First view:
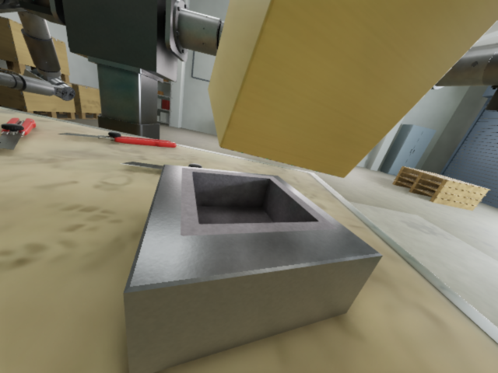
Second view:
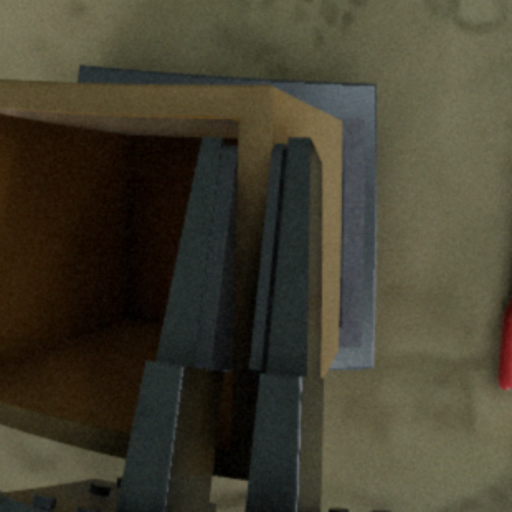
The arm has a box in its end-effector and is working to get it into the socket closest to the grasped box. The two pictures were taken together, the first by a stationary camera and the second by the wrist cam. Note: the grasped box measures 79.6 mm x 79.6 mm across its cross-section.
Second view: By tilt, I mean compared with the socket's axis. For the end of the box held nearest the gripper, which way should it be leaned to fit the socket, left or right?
right

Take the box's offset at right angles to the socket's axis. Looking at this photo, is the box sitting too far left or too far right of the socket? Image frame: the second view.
It's sitting too far left.

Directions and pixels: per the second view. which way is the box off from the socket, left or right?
left

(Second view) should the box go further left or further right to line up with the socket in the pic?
further right

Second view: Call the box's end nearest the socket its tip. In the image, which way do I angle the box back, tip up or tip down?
Tip down

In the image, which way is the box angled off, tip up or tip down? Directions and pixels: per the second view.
Tip up
